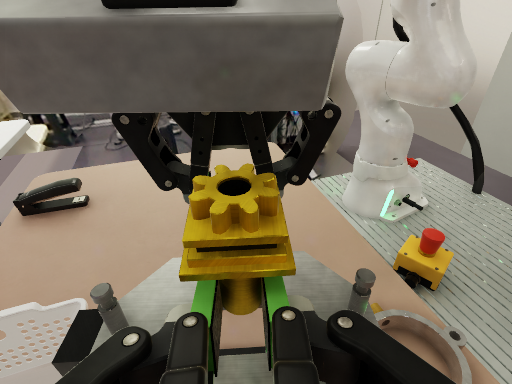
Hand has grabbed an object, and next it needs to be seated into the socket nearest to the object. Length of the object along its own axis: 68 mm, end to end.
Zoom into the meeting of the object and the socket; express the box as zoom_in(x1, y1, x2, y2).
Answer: zoom_in(120, 114, 390, 384)
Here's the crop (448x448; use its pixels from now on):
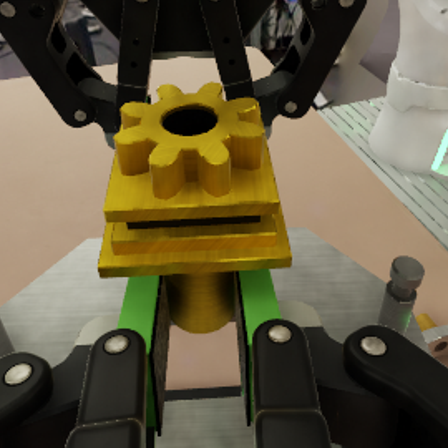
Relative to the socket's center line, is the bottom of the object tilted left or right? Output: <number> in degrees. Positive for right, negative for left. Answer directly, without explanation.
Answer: -0.1
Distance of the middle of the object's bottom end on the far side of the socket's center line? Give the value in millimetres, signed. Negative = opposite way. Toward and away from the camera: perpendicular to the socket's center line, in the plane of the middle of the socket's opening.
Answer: -6.6
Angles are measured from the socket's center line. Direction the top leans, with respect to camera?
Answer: Toward the camera.
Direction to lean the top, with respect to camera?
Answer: Away from the camera.
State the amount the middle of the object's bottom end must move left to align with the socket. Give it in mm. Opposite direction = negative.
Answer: 2.7
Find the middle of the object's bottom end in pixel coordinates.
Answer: (202, 300)
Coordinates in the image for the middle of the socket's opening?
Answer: (197, 346)
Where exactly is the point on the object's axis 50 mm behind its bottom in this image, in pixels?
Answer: (193, 179)
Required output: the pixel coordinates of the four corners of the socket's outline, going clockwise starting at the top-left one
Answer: (150, 305), (243, 300), (253, 395), (141, 402)
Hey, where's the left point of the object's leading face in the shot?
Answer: (166, 305)
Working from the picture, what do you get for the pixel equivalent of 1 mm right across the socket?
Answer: 2.8
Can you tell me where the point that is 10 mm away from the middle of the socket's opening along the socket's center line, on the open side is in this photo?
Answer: (196, 329)
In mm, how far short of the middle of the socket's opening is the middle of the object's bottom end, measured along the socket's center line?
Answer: 34.1 mm
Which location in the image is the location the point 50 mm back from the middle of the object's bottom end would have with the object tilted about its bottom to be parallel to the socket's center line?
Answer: (192, 173)
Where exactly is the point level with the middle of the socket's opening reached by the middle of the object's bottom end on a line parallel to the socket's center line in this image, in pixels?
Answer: (206, 363)
